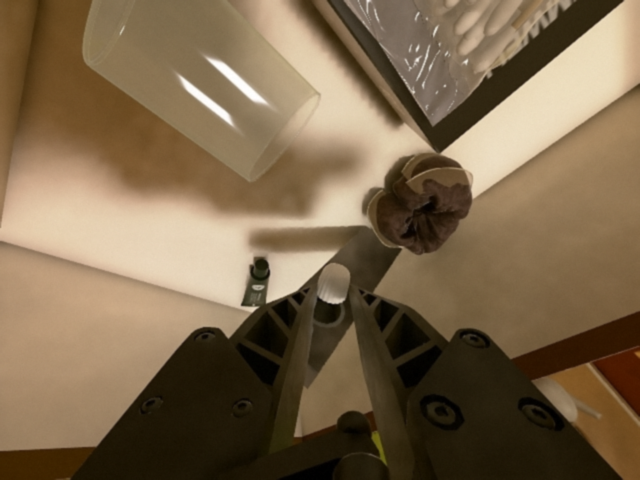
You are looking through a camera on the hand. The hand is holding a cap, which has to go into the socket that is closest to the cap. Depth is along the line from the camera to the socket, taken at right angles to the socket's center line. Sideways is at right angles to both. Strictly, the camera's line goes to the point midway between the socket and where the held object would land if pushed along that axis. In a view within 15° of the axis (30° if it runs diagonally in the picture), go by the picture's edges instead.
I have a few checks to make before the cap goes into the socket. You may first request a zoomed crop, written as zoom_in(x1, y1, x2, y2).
zoom_in(280, 260, 380, 360)
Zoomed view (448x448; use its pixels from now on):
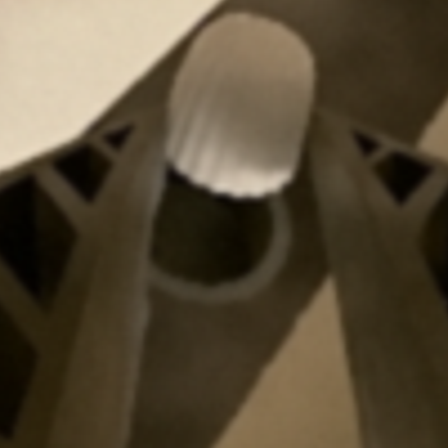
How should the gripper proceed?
Tilt the cap's rear end 8.3 degrees right and 10.6 degrees to the near side, pivoting on its leading end. Then slide it straight in.
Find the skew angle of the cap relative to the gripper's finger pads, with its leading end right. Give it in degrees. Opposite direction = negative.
-13.0
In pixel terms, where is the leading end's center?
x=228, y=145
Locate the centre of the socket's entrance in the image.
x=198, y=211
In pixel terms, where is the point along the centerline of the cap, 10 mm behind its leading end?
x=249, y=73
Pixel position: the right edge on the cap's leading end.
x=295, y=172
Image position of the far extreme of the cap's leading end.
x=250, y=107
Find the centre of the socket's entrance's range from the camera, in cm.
13.3 cm
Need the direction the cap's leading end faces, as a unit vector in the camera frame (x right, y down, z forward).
[-0.21, 0.86, 0.47]
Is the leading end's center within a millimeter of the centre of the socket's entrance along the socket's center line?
No
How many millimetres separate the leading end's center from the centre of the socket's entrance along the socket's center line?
12.6 mm
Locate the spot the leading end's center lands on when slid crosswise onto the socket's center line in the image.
x=230, y=149
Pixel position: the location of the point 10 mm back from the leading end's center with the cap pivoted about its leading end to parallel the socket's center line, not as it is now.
x=257, y=89
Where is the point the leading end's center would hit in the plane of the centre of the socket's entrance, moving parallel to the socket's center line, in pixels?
x=196, y=207
